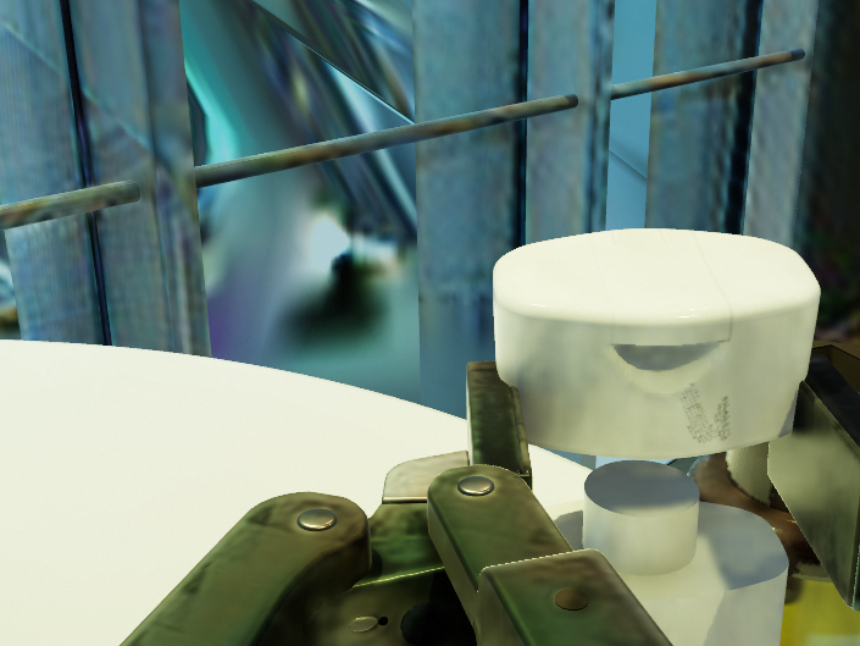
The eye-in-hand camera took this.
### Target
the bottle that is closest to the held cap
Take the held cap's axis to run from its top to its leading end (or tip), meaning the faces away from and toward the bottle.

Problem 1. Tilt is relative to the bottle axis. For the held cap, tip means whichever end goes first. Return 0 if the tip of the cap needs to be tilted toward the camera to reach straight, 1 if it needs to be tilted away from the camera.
0
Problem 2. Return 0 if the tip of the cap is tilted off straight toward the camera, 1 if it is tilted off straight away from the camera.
1
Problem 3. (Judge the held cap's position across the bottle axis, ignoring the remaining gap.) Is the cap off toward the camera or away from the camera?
away from the camera
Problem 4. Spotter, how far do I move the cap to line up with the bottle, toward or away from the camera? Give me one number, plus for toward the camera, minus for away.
+3 mm
